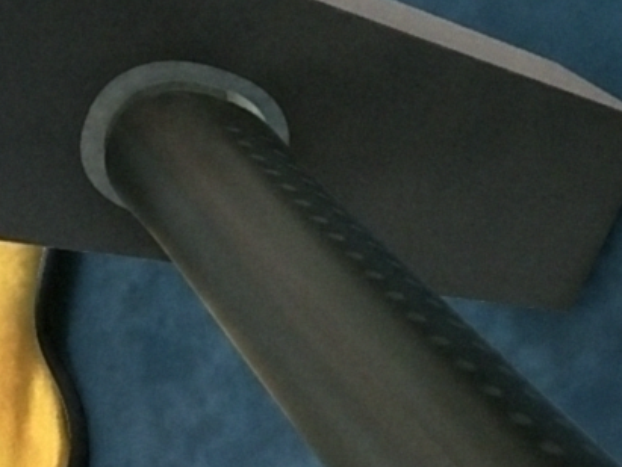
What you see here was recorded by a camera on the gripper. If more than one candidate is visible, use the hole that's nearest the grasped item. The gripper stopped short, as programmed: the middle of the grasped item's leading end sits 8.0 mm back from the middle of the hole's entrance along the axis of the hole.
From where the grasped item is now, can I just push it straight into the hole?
Not yet. Tilt the grasped item's rear end 3° down in the image, pivoting on its leading end. Move the grasped item 2 mm right and 3 mm down in the image. Then guide it straight in.
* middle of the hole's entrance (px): (191,146)
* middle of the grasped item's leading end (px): (189,153)
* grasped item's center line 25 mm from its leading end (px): (254,225)
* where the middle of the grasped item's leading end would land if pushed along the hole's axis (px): (169,131)
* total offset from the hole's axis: 4 mm
